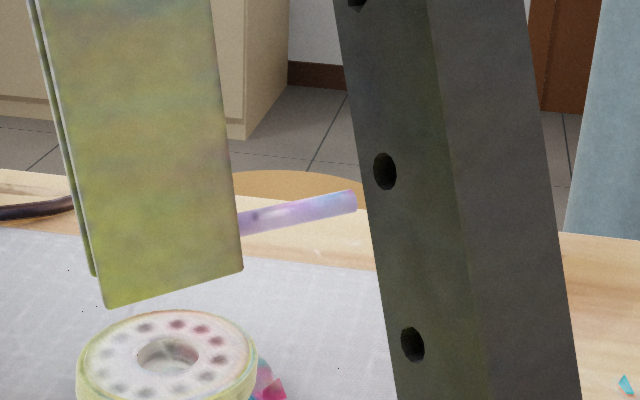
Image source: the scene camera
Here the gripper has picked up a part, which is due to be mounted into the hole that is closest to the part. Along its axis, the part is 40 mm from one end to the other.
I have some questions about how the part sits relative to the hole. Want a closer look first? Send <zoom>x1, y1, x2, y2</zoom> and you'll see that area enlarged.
<zoom>200, 50, 450, 300</zoom>
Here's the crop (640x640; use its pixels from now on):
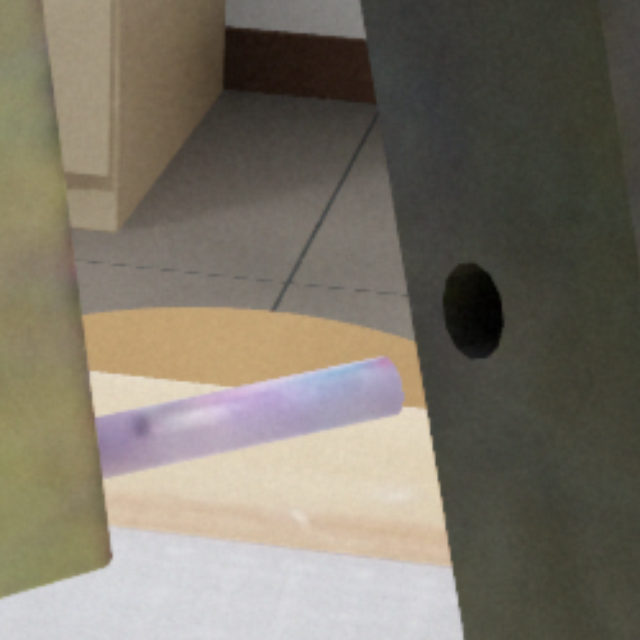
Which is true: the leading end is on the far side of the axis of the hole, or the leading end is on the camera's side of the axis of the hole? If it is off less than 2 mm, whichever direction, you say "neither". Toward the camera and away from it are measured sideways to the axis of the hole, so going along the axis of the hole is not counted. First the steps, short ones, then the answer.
Leading end at (390, 385), hole at (472, 311)
Gap along the axis ≈ 10.3 mm
Pushed straight in, it lands at (484, 365)
Its miss has a component of 0.5 px towards the camera
Scale that way ≈ 6.19 px/mm
Offset = 0.5 / 6.19 = 0.1 mm
So: neither
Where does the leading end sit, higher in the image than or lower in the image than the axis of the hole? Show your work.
Leading end at (390, 385), hole at (472, 311)
Gap along the axis ≈ 10.3 mm
Pushed straight in, it lands at (484, 365)
Its miss has a component of 55.0 px down in the image
Scale that way ≈ 10.98 px/mm
Offset = 55.0 / 10.98 = 5.0 mm
So: lower
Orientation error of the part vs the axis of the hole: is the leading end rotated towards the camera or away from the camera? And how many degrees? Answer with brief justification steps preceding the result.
If it were straight, the part would be seen about 58° from end-on
It's seen about 68° from end-on
Its back end leans 68 - 58 = 10° away from the camera, so its leading end points towards the camera
So: towards, 10°
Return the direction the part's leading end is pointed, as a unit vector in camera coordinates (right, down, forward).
[0.92, -0.20, 0.34]
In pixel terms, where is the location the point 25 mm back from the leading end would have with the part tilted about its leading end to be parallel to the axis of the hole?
(143, 439)
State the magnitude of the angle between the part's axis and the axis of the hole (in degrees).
10°
